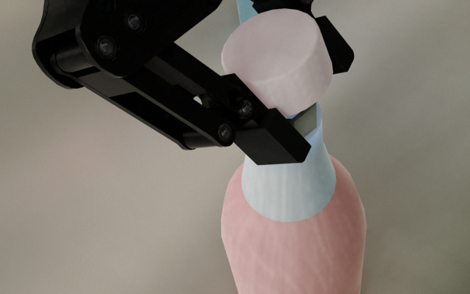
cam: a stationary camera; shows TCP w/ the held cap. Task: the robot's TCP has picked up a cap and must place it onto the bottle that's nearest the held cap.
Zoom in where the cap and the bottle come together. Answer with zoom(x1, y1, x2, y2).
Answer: zoom(190, 10, 340, 160)
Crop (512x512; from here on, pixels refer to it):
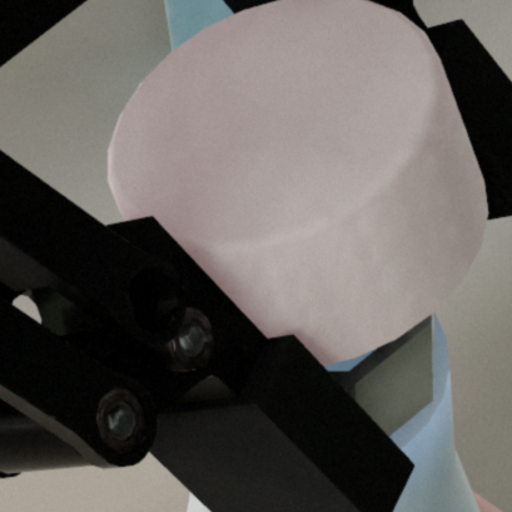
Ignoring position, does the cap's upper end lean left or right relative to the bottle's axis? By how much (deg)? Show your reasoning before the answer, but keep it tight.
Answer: Leading end at [323, 238]
10 mm back along its center line: [290, 161]
If it were straight, that would be at [318, 166]
The difference has a component of 27.2 px left
At about 11.65 px/mm, that's 27.2 / 11.65 = 2.3 mm
Its upper end leans asin(2.3 / 10) = 13° that way, so its leading end points right
Answer: left, 13°
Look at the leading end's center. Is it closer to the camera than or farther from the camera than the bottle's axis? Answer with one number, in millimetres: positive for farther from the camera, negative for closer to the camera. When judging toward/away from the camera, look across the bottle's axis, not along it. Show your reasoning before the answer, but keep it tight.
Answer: Leading end at [323, 238], bottle at [306, 280]
Gap along the axis ≈ 7.0 mm
Pushed straight on, it lands at [327, 284]
Its miss has a component of 6.5 px closer to the camera
Scale that way ≈ 8.77 px/mm
Offset = 6.5 / 8.77 = 0.7 mm
Answer: -0.7
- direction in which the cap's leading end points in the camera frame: [0.34, 0.59, 0.73]
